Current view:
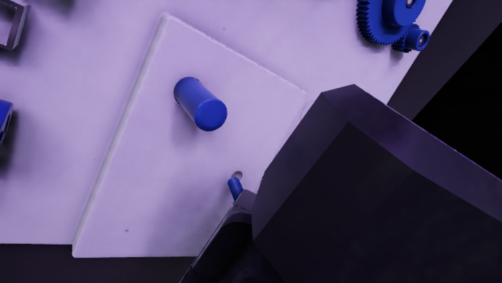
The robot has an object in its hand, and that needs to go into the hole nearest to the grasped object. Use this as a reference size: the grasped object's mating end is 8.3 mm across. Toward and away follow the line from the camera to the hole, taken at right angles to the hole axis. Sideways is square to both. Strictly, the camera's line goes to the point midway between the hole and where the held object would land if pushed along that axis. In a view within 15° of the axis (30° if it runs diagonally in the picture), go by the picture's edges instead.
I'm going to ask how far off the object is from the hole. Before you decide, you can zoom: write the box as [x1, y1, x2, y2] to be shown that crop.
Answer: [190, 140, 290, 240]
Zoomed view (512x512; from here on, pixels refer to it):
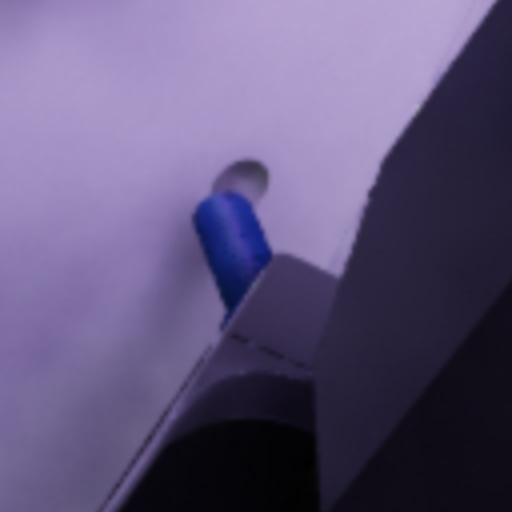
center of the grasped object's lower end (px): [222, 213]
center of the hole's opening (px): [240, 188]
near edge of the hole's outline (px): [226, 169]
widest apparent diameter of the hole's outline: 65 px
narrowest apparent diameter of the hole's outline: 46 px
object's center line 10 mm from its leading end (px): [244, 264]
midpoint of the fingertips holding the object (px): [273, 309]
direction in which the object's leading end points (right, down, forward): [-0.34, -0.54, 0.77]
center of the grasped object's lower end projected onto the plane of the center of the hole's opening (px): [200, 184]
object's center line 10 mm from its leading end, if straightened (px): [254, 257]

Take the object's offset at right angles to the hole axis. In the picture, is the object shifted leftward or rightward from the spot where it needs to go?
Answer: It's shifted leftward.

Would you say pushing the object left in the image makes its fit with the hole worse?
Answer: Yes

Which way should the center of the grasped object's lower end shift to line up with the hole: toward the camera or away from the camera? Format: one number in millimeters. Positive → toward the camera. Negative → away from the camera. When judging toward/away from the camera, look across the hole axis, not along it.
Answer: -5

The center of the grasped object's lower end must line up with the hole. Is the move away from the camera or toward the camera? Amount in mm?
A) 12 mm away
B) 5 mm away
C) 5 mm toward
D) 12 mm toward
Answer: B

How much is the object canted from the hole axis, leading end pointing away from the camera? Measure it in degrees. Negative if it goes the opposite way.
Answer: -1
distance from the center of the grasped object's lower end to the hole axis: 7 mm
